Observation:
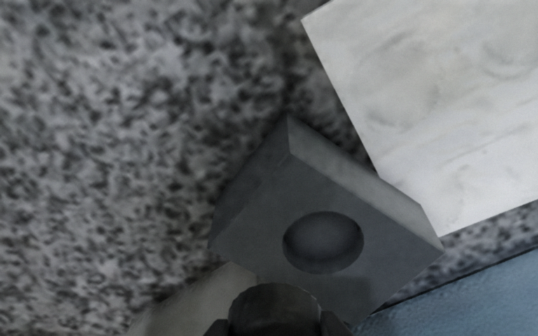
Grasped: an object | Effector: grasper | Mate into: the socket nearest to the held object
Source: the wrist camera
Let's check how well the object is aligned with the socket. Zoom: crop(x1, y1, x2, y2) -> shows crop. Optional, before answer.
crop(150, 36, 450, 336)
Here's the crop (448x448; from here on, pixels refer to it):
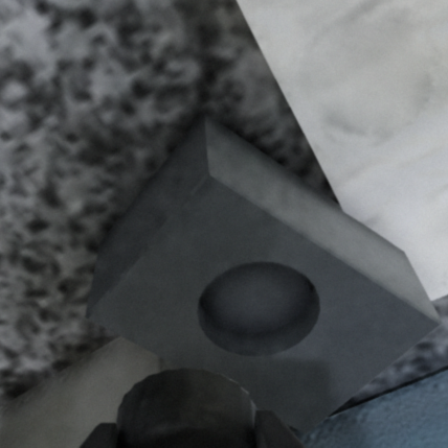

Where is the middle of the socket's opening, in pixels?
(258, 311)

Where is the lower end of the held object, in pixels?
(187, 416)

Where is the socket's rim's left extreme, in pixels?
(197, 315)

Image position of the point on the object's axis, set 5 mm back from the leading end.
(187, 439)

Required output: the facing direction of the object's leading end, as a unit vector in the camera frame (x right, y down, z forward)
[0.01, -0.48, 0.88]

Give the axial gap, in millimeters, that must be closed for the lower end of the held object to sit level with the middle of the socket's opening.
30 mm

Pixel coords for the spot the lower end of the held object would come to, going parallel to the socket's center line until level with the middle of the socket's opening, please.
(186, 310)

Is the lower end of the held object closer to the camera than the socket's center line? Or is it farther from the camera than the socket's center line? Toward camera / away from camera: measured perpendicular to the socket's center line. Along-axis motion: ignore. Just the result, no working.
Closer

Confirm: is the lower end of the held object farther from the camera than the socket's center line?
No

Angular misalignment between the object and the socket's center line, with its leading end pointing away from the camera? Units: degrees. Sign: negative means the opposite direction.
+1

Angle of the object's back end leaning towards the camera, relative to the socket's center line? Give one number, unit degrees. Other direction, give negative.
+1
